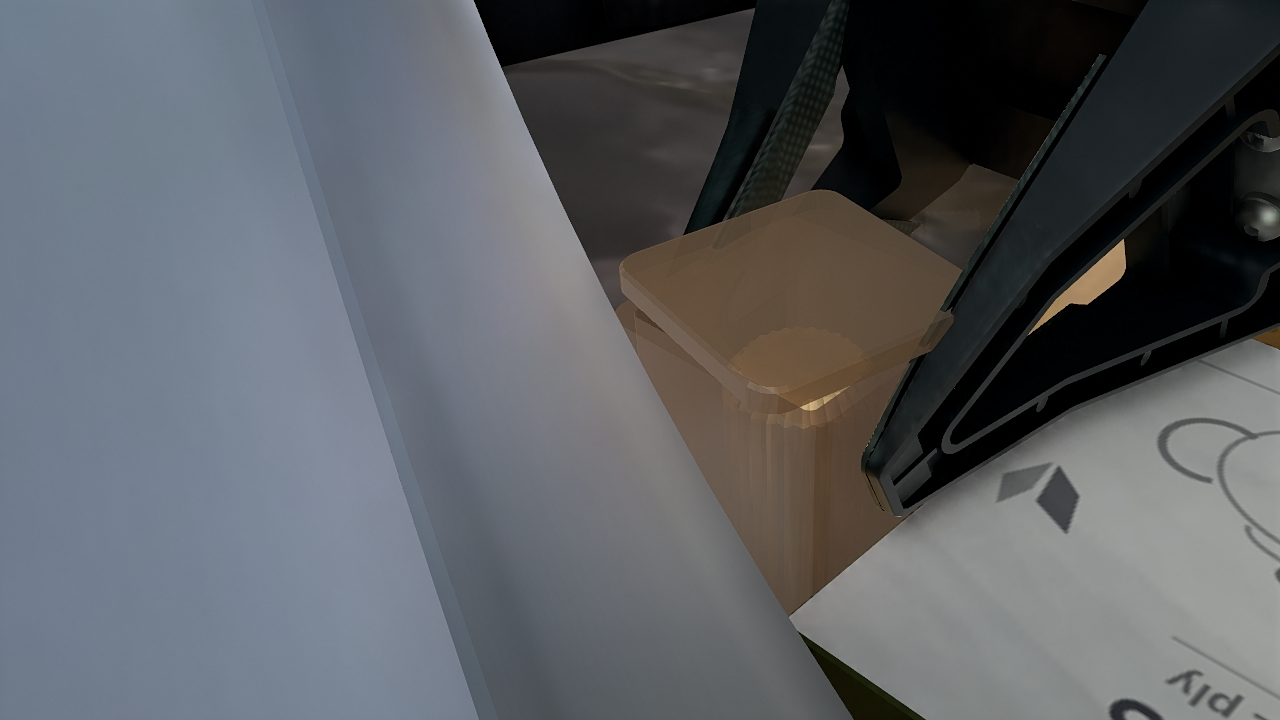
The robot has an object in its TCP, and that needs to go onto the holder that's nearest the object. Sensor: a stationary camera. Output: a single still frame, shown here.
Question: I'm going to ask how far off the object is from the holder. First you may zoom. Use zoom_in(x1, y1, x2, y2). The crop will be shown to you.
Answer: zoom_in(460, 0, 1120, 660)
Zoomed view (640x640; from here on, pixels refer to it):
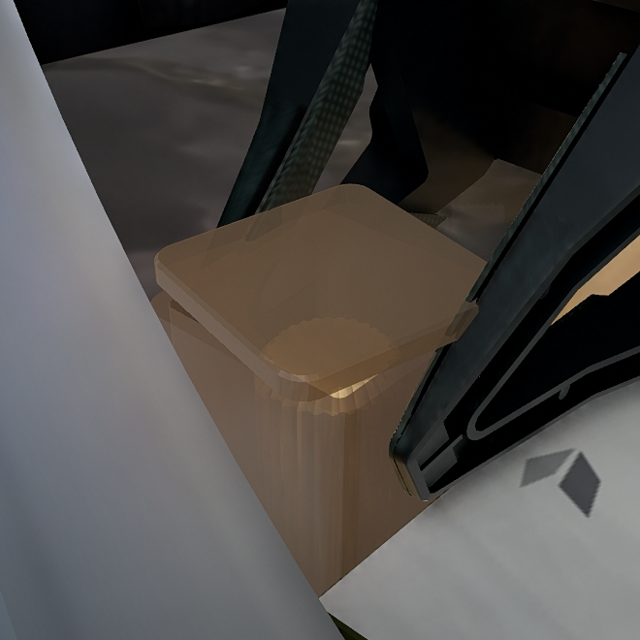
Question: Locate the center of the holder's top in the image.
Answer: (327,298)
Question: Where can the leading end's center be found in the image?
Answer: (329,290)
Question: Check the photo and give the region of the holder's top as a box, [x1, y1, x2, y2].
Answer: [136, 202, 523, 422]
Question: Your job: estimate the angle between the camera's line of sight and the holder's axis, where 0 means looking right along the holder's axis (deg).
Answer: 56
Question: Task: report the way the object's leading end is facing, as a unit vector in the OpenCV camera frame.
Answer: [0.07, 0.80, 0.59]
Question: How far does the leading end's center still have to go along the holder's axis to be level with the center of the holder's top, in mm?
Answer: 1.8 mm
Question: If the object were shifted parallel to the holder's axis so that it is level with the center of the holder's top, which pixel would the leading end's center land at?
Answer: (329,300)
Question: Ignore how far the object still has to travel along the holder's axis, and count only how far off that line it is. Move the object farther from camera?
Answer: Yes
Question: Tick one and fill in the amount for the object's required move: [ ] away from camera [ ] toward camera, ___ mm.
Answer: Away from camera, 0.7 mm
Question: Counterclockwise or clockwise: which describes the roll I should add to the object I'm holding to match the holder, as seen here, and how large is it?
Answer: Counterclockwise, 13°.
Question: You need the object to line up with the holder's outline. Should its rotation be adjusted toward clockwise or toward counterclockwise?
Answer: It should be adjusted toward counterclockwise.
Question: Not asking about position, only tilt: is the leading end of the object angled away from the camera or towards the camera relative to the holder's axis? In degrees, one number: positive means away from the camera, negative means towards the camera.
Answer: 0
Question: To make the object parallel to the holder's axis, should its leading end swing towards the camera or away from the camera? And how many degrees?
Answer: 0°
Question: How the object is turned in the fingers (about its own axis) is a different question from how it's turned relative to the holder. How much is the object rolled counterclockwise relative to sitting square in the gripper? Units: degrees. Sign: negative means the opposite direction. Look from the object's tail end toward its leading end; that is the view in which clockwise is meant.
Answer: -13
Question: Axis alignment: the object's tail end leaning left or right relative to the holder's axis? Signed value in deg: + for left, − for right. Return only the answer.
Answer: 0
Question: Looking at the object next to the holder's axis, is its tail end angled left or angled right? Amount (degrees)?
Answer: 0°
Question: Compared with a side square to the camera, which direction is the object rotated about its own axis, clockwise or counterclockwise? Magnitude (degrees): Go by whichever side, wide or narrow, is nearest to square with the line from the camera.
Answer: 36° counterclockwise
